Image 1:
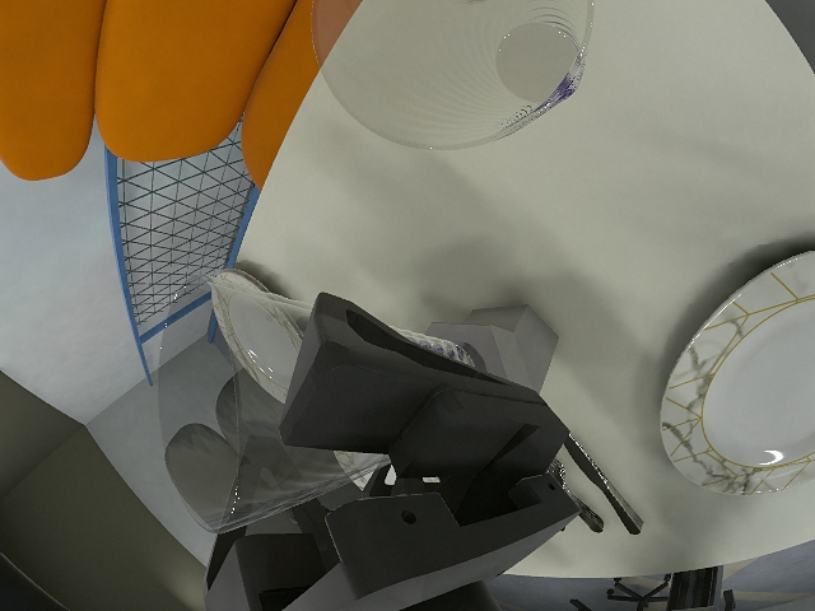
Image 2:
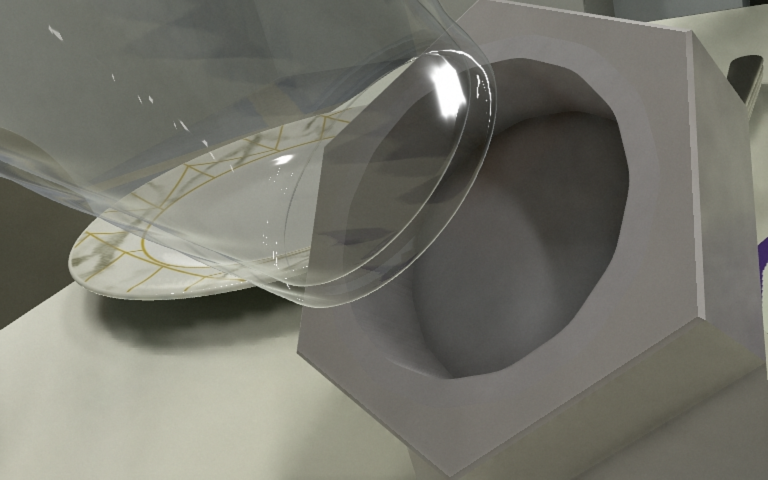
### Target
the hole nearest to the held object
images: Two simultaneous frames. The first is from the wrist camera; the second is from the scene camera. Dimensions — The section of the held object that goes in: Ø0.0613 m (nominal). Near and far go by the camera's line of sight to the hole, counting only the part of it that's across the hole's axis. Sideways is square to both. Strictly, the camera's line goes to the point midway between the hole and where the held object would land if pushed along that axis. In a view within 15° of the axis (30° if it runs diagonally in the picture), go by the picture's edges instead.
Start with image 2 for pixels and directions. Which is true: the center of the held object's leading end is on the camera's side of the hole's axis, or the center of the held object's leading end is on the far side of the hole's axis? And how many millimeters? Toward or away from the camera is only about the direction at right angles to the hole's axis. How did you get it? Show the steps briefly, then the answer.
Image 2: leading end at (375, 169), hole at (466, 211)
Image 1: leading end at (437, 385), hole at (447, 387)
Let g be the gap along the axis, d the offset away from image 2's camera, and s the offset downward in image 2
s ≈ 2.0 mm
In image 2 it looks 18.4 mm out along the axis: 0.66 g + 0.75 d - 0.01 s = 18.4
In image 1 it looks 6.1 mm out along the axis: 0.64 g - 0.76 d - 0.13 s = 6.1
Solving: g = 19.1 mm, d = 7.7 mm
Answer: 7.7 mm to the far side

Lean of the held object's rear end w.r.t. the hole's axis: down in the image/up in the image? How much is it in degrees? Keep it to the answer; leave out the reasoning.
5° up

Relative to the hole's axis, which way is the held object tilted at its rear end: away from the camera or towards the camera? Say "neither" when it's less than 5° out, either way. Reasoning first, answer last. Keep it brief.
Leading end at (375, 169)
30 mm back along its center line: (248, 75)
If it were straight, that would be at (252, 97)
The difference has a component of 18.0 px away from the camera
At about 3.23 px/mm, that's 18.0 / 3.23 = 5.6 mm
Its rear end leans asin(5.6 / 30) = 11° that way, so its leading end points towards the camera
Answer: Away
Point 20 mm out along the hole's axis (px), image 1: (427, 385)
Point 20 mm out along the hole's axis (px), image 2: (402, 172)
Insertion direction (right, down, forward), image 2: [0.64, 0.32, 0.70]
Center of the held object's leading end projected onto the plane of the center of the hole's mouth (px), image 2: (436, 205)
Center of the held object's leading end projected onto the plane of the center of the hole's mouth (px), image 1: (457, 387)

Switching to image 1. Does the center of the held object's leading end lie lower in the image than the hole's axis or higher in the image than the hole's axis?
Higher

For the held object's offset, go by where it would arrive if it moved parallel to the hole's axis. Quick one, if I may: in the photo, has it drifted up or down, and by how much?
Up, 0.7 mm
